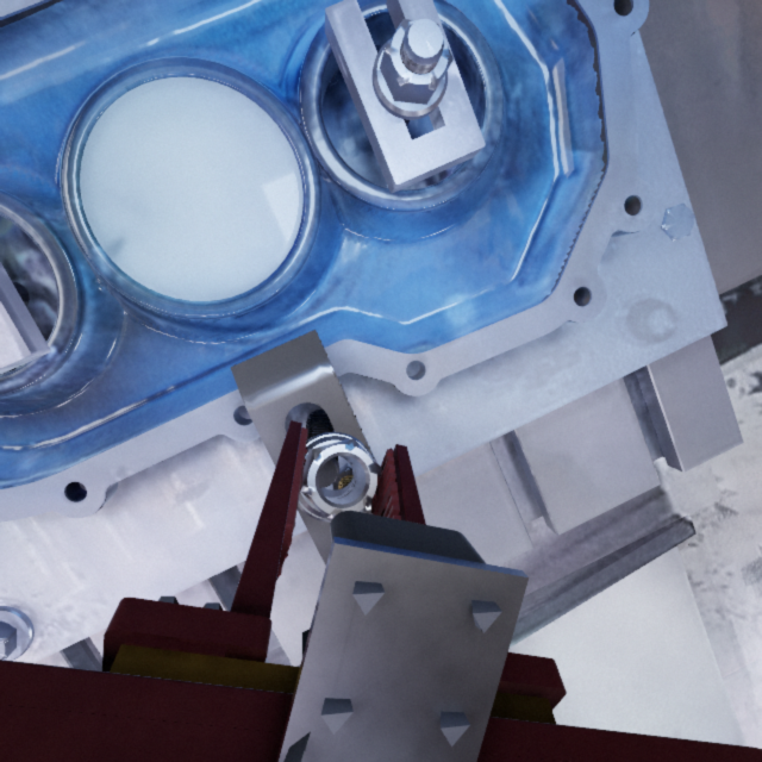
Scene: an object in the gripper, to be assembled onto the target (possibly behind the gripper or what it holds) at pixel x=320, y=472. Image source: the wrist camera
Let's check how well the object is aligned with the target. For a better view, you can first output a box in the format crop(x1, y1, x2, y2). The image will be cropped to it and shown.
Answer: crop(250, 400, 400, 550)
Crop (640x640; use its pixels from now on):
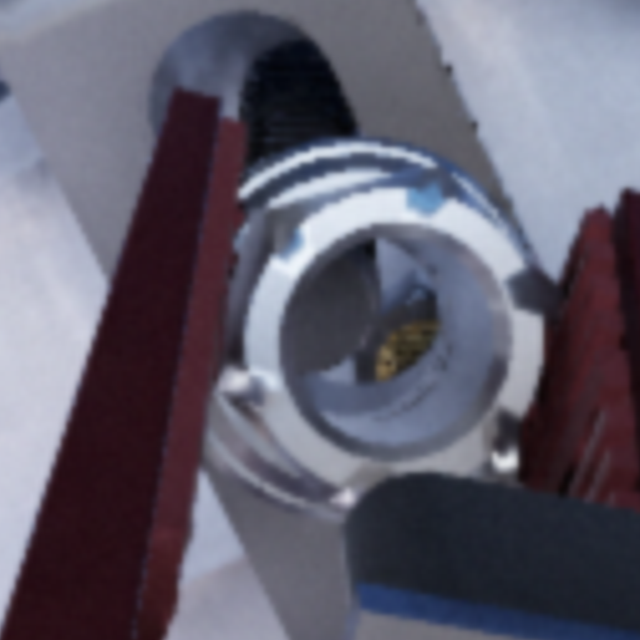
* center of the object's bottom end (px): [352, 324]
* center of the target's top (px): [301, 308]
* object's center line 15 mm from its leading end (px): [377, 333]
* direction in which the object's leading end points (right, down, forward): [-0.23, 0.14, 0.96]
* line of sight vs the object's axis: 8.1°
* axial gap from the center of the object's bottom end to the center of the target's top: 10.9 mm
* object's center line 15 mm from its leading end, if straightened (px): [358, 388]
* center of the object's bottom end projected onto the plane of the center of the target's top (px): [348, 284]
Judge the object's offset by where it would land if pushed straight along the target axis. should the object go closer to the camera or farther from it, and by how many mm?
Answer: farther from the camera, 2.0 mm
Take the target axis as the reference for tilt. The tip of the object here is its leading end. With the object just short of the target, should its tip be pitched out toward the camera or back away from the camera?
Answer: Out toward the camera
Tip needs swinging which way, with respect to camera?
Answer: Toward the camera.
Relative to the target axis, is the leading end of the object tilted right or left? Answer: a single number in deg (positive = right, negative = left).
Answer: -6.7
